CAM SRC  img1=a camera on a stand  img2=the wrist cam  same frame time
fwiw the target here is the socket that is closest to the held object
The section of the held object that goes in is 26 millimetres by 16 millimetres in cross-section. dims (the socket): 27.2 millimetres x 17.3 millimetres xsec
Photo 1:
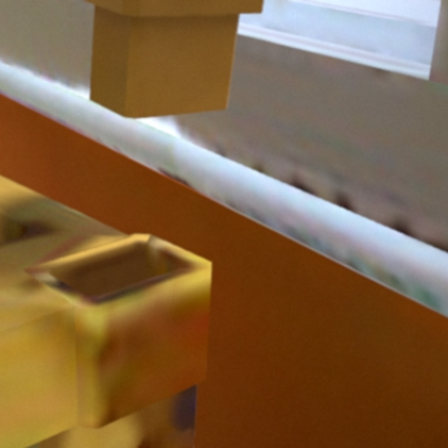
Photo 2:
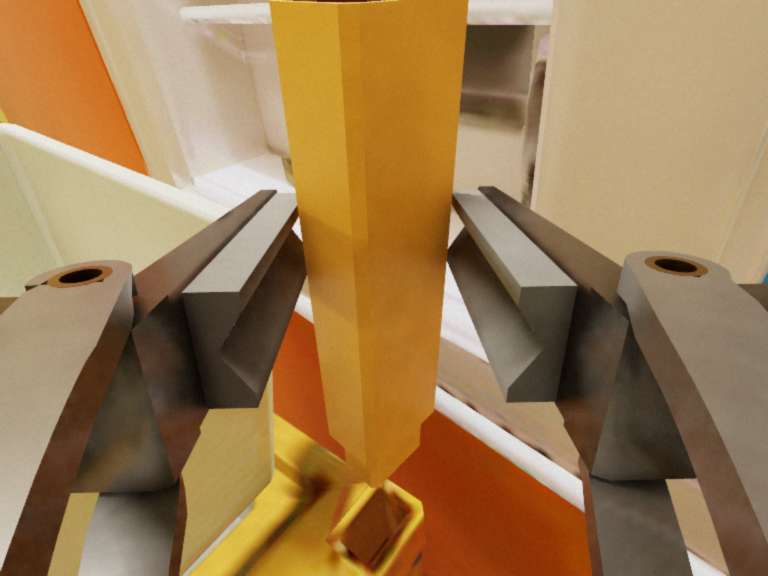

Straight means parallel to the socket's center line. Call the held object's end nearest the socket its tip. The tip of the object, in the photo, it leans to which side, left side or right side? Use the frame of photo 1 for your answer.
left
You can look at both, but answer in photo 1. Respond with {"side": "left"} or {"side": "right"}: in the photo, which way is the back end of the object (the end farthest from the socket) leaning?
{"side": "right"}
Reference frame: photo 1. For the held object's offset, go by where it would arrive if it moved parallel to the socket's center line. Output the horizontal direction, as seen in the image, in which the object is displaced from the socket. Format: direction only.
right
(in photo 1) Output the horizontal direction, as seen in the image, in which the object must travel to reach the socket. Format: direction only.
left
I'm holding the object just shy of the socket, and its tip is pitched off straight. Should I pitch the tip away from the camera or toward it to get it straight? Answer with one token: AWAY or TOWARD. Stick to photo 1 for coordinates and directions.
TOWARD
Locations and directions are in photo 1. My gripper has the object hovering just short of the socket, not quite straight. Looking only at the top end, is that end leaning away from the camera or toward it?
Toward the camera.
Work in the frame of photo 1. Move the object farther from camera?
No
